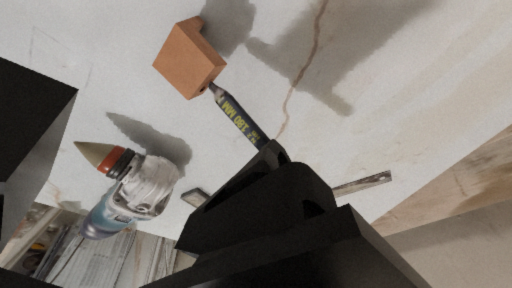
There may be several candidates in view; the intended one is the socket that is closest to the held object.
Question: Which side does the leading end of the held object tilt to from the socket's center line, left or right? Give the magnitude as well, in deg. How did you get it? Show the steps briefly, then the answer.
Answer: Leading end at (209, 83)
50 mm back along its center line: (252, 132)
If it were straight, that would be at (254, 130)
The difference has a component of 2.4 px left
At about 1.24 px/mm, that's 2.4 / 1.24 = 1.9 mm
Its back end leans asin(1.9 / 50) = 2° that way, so its leading end points right
So: 2 degrees right
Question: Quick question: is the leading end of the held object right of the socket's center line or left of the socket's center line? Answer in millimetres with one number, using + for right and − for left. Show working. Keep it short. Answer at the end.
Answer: Leading end at (209, 83), socket at (205, 85)
Gap along the axis ≈ 0.9 mm
Pushed straight in, it lands at (208, 82)
Its miss has a component of 4.0 px right
Scale that way ≈ 1.31 px/mm
Offset = 4.0 / 1.31 = 3.1 mm
So: +3.1
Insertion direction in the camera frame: [-0.68, -0.70, -0.21]
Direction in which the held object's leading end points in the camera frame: [-0.66, -0.74, -0.15]
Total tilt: 5 degrees
